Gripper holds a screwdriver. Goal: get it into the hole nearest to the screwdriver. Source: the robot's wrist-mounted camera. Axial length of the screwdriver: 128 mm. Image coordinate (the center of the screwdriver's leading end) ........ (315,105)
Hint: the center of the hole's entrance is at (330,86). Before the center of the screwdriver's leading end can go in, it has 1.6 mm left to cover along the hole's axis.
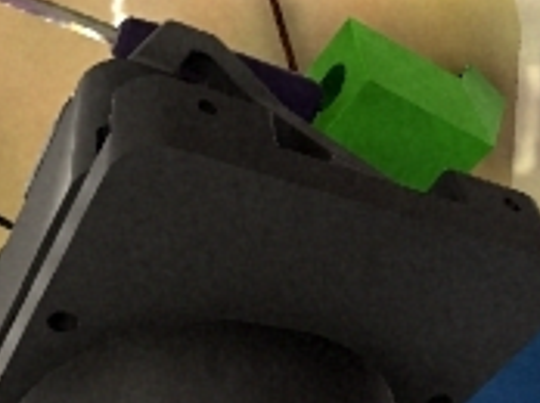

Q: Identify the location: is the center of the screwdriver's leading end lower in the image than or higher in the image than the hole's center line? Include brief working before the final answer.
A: Leading end at (315,105), hole at (330,86)
Gap along the axis ≈ 1.6 mm
Pushed straight in, it lands at (320,108)
Its miss has a component of 23.1 px down in the image
Scale that way ≈ 3.76 px/mm
Offset = 23.1 / 3.76 = 6.1 mm
=> lower
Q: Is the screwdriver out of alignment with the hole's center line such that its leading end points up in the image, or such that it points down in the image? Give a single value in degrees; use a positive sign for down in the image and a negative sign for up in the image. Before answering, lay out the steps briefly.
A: Leading end at (315,105)
50 mm back along its center line: (139,42)
If it were straight, that would be at (149,18)
The difference has a component of 25.1 px down in the image
At about 4.03 px/mm, that's 25.1 / 4.03 = 6.2 mm
Its rear end leans asin(6.2 / 50) = 7° that way, so its leading end points up in the image
=> -7
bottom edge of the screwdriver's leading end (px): (307,126)
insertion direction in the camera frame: [0.86, 0.44, 0.26]
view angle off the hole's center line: 67 degrees
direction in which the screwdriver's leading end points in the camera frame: [0.91, 0.33, 0.27]
